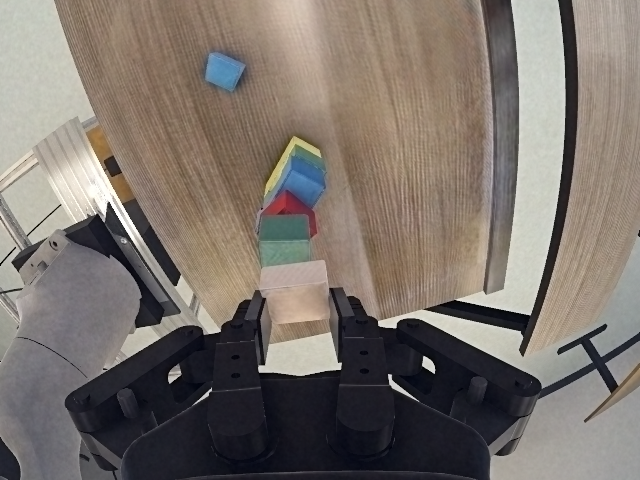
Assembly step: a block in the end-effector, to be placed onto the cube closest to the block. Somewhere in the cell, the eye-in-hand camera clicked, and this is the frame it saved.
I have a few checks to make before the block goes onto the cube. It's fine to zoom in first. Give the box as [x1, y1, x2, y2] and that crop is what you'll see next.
[220, 200, 370, 350]
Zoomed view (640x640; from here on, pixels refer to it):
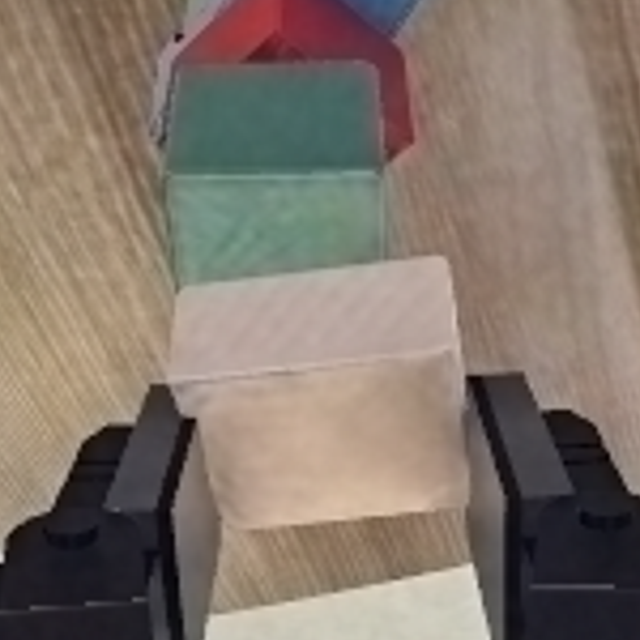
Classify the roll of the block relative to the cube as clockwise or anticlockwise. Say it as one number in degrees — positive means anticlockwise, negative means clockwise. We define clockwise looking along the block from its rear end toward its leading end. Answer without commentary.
8
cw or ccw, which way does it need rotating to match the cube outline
cw
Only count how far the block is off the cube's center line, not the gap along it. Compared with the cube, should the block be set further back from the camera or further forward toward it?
Further back
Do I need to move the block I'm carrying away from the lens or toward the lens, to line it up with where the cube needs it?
I need to move it away from the lens.
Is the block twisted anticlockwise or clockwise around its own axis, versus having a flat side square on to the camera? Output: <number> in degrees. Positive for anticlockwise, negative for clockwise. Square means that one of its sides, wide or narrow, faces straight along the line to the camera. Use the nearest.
9
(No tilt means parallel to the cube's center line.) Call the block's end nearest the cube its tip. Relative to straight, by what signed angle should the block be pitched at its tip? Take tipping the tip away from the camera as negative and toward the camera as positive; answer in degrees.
-6°
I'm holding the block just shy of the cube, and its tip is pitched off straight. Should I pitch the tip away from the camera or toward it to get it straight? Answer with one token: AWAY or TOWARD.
AWAY
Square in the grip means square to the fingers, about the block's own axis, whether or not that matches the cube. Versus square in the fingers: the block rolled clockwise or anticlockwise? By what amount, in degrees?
8 deg anticlockwise
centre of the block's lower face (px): [330, 351]
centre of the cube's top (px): [278, 259]
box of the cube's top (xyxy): [158, 168, 388, 341]
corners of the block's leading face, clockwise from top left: [173, 283], [446, 249], [471, 410], [229, 438]
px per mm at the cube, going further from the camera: 5.6
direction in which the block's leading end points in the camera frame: [-0.06, -0.66, 0.75]
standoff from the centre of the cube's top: 28.0 mm
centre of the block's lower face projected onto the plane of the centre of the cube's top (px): [326, 210]
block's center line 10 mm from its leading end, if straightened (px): [332, 411]
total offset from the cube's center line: 10.6 mm
